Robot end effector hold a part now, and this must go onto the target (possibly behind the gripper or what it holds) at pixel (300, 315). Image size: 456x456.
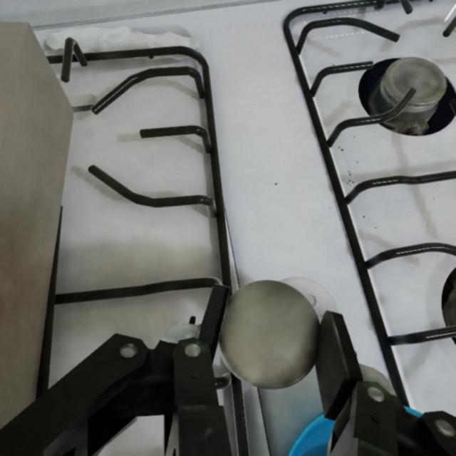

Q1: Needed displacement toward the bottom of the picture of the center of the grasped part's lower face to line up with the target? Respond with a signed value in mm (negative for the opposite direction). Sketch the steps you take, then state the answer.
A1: Leading end at [264, 334], target at [300, 315]
Gap along the axis ≈ 5.6 mm
Pushed straight on, it lands at [263, 334]
Its miss has a component of 19.6 px toward the bottom of the picture
Scale that way ≈ 2.16 px/mm
Offset = 19.6 / 2.16 = 9.1 mm
Final answer: -9.1

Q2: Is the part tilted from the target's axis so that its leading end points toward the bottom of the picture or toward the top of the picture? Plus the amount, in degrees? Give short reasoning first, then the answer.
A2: Leading end at [264, 334]
10 mm back along its center line: [268, 332]
If it were straight, that would be at [266, 333]
The difference has a component of 1.3 px toward the top of the picture
At about 2.41 px/mm, that's 1.3 / 2.41 = 0.5 mm
Its tail end leans asin(0.5 / 10) = 3° that way, so its leading end points toward the bottom of the picture
Final answer: down, 3°
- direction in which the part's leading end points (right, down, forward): [-0.09, 0.40, 0.91]
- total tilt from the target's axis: 6°
